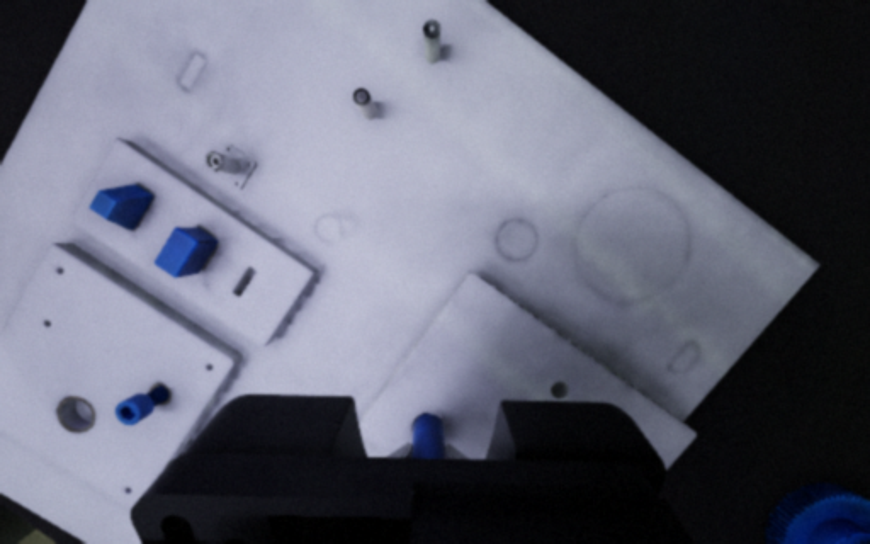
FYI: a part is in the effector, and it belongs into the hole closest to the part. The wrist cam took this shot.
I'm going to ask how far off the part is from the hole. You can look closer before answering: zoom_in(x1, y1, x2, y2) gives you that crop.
zoom_in(340, 360, 510, 530)
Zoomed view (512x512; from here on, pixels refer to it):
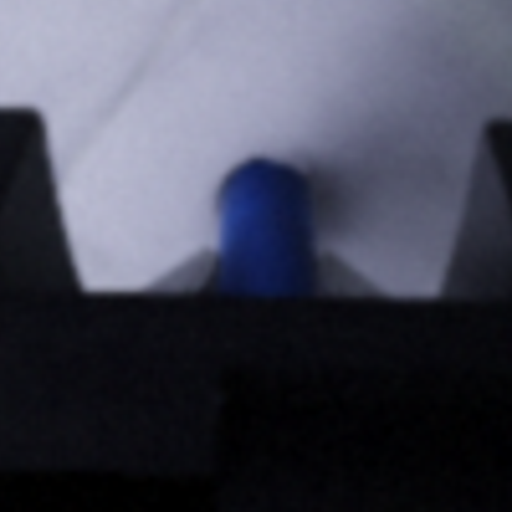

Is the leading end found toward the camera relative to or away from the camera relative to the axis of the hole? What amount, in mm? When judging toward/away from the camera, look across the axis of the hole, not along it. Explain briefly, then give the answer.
Leading end at x=268, y=201, hole at x=265, y=204
Gap along the axis ≈ 1.8 mm
Pushed straight in, it lands at x=268, y=195
Its miss has a component of 8.6 px toward the camera
Scale that way ≈ 5.27 px/mm
Offset = 8.6 / 5.27 = 1.6 mm
Answer: toward, 1.6 mm

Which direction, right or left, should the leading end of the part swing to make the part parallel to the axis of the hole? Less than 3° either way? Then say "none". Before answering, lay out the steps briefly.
Leading end at x=268, y=201
20 mm back along its center line: x=265, y=280
If it were straight, that would be at x=265, y=279
The difference has a component of 0.6 px right
At about 6.47 px/mm, that's 0.6 / 6.47 = 0.1 mm
Its tail end leans asin(0.1 / 20) = 0° that way
Answer: none

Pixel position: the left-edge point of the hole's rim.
x=217, y=202

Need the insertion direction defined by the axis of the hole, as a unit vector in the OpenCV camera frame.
[0.01, -0.12, 0.99]

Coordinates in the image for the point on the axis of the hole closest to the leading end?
x=265, y=210

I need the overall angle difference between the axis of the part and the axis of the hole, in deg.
0°
